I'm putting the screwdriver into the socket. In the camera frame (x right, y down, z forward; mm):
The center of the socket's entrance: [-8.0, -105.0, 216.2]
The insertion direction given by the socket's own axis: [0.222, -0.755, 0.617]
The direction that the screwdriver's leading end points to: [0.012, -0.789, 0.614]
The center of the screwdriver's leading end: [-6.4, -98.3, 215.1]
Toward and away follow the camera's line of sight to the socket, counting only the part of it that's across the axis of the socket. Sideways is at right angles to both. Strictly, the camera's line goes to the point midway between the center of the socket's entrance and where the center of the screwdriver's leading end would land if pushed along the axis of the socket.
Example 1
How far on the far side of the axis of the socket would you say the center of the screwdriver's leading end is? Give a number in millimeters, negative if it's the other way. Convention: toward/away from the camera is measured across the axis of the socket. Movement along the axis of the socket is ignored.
1.7
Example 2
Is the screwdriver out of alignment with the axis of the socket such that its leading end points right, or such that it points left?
left
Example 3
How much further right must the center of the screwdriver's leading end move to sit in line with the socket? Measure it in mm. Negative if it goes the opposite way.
-4.2
